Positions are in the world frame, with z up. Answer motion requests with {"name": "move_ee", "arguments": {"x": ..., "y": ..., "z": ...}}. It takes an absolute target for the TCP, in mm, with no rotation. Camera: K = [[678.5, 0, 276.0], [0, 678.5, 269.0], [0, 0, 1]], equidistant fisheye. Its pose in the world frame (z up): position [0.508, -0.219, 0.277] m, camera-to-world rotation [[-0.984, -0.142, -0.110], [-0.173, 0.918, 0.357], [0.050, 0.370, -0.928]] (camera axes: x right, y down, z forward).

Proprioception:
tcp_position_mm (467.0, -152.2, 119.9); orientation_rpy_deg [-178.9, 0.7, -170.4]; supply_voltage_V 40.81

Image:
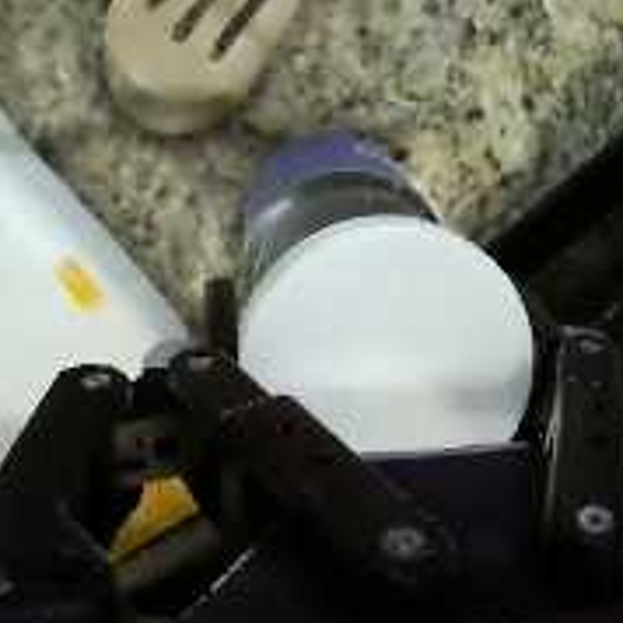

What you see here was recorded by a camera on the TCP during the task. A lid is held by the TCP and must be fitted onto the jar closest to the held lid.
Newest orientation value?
[-178.9, 0.7, -170.4]
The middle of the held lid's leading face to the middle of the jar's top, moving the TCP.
{"name": "move_ee", "arguments": {"x": 464.8, "y": -148.9, "z": 74.8}}
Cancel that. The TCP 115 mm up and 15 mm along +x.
{"name": "move_ee", "arguments": {"x": 482.0, "y": -152.2, "z": 234.9}}
